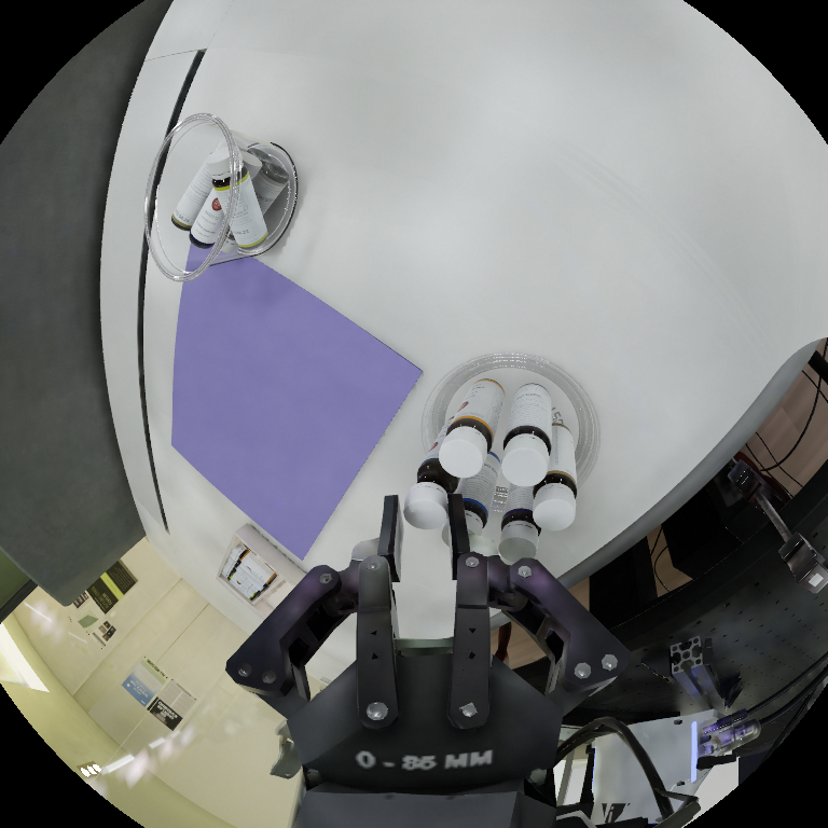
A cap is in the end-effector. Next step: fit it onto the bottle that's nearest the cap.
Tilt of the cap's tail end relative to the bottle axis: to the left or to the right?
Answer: right

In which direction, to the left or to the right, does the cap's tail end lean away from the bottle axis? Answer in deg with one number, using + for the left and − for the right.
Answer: -14.0

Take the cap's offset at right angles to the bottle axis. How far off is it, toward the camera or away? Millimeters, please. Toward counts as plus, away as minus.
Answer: +2.3 mm
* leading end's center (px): (427, 496)
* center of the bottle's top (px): (431, 490)
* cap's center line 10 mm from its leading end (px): (425, 510)
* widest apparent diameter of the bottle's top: 34 px
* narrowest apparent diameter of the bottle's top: 25 px
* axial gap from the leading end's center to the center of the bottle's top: 8.3 mm
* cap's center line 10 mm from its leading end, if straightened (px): (421, 509)
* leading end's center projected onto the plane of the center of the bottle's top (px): (432, 487)
